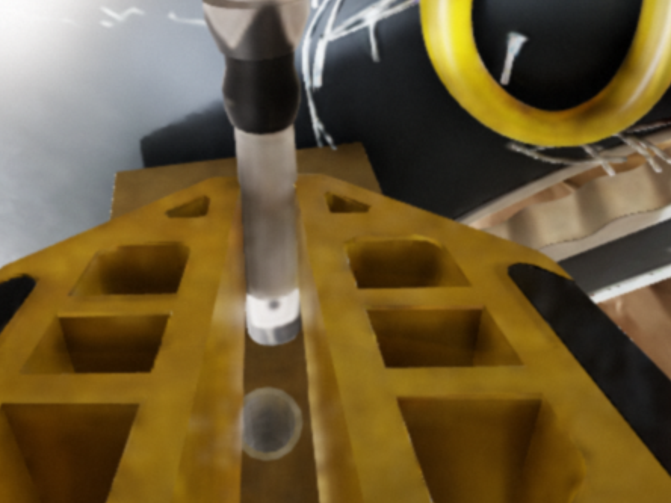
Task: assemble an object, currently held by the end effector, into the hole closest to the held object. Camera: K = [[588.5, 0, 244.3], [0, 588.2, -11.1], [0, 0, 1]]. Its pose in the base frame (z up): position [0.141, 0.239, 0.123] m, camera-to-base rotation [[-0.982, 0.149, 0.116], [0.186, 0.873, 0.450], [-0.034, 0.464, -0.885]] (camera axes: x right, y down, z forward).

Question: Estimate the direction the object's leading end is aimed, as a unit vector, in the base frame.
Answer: [0.12, 0.97, 0.19]

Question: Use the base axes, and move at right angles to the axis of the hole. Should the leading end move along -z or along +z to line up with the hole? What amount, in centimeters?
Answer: 0.30 cm +z

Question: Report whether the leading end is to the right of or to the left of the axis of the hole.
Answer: right

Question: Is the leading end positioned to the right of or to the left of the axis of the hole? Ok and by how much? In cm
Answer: 0.24 cm right

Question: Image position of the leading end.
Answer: (275, 334)

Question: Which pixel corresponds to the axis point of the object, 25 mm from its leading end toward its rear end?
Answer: (268, 200)

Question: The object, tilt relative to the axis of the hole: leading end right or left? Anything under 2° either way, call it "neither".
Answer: neither

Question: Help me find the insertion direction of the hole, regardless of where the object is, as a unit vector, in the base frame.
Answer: [0.12, 0.99, 0.00]

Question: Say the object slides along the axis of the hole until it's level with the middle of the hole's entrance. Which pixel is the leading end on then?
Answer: (279, 403)

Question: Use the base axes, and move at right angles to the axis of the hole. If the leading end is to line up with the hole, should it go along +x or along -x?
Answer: +x

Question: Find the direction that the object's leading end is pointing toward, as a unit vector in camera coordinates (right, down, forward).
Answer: [0.05, 0.96, 0.28]

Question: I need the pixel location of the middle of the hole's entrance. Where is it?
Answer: (267, 422)

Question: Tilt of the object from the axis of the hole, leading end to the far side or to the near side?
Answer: near side

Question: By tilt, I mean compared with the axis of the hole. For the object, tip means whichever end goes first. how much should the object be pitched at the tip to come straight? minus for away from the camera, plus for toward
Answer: -11°

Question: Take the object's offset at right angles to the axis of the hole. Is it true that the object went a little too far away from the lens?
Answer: Yes

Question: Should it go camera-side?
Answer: Yes.

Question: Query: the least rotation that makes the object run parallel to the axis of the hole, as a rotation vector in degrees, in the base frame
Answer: [-11, 1, 0]

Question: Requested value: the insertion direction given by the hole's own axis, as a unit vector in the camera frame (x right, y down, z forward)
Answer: [0.06, 0.88, 0.46]
